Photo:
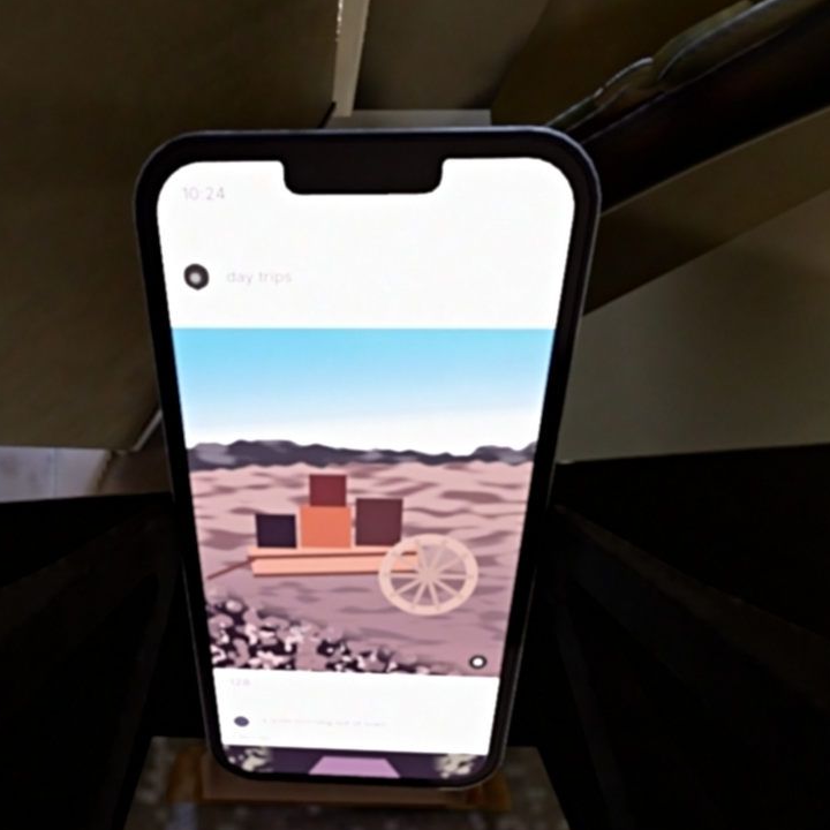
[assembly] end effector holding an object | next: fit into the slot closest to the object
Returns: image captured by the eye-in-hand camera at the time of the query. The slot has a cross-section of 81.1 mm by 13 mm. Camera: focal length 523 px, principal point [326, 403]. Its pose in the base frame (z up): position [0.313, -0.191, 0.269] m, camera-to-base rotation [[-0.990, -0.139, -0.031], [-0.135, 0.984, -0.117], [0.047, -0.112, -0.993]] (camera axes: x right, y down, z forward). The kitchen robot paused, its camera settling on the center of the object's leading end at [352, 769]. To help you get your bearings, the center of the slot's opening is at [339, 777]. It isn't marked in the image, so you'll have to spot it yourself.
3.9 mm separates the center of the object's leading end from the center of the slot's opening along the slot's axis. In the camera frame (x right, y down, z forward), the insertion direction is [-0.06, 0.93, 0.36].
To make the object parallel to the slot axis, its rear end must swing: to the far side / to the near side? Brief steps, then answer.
If it were straight, the object would be seen about 35° from end-on
It's seen about 33° from end-on
Its rear end leans 35 - 33 = 2° to the near side, so its leading end points to the far side
So: far side
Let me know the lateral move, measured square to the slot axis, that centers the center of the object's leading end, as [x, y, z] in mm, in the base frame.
[3.4, 0.2, -0.3]
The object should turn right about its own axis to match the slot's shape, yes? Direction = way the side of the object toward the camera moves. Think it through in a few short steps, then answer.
Across its leading end, its midline runs from [240, 764] to [467, 774]
Matched to the slot, that would run from [239, 771] to [466, 767]
So it's rolled about 3° left
So: yes
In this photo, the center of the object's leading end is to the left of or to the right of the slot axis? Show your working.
Leading end at [352, 769], slot at [339, 777]
Gap along the axis ≈ 3.9 mm
Pushed straight in, it lands at [351, 778]
Its miss has a component of 12.3 px right
Scale that way ≈ 3.55 px/mm
Offset = 12.3 / 3.55 = 3.5 mm
So: right
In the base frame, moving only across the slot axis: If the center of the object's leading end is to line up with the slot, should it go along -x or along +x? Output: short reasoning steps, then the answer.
Move right ≈ -3.5 mm, along [-0.99, -0.02, 0.14]
Move to the far side ≈ -0.2 mm, along [-0.12, -0.47, -0.88]
x: -3.5 × -0.99 + -0.2 × -0.12 = 3.5 mm
So: +x
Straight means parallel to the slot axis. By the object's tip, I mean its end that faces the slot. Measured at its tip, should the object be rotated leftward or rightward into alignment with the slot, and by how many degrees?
Leftward, 4°
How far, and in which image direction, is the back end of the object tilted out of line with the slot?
4° to the left
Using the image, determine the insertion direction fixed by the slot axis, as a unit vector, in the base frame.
[-0.08, 0.88, -0.46]
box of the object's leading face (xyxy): [236, 747, 471, 792]
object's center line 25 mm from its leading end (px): [353, 706]
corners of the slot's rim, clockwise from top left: [201, 751], [474, 758], [487, 804], [191, 798]
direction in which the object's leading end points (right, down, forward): [0.01, 0.93, 0.38]
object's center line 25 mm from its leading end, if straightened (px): [359, 704]
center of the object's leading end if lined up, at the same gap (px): [340, 767]
